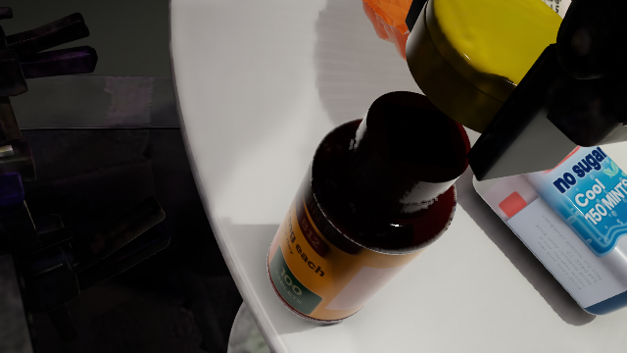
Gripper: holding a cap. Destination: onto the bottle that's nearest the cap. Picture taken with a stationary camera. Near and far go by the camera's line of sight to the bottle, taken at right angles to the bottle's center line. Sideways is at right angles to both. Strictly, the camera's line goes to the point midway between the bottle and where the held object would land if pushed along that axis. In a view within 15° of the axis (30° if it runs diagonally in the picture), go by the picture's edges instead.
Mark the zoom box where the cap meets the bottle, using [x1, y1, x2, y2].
[337, 0, 627, 290]
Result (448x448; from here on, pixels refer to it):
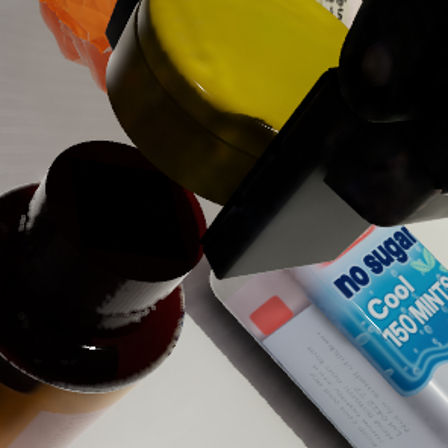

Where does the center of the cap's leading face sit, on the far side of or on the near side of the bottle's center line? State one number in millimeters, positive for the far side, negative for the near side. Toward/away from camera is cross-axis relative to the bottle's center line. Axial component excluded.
3.3

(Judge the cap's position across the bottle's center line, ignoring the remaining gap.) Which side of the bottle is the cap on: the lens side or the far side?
the far side

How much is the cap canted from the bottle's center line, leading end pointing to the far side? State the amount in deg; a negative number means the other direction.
-1

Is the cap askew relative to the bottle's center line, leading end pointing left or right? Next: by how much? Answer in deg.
1° left

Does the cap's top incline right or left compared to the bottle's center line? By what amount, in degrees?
1° right

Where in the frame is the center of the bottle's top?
(127, 207)

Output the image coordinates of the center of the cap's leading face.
(218, 114)

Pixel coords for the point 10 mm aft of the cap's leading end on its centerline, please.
(255, 68)

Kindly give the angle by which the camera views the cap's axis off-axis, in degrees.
57

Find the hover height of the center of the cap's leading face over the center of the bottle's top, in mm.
24.7

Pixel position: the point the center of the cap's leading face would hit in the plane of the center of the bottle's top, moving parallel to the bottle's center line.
(147, 206)
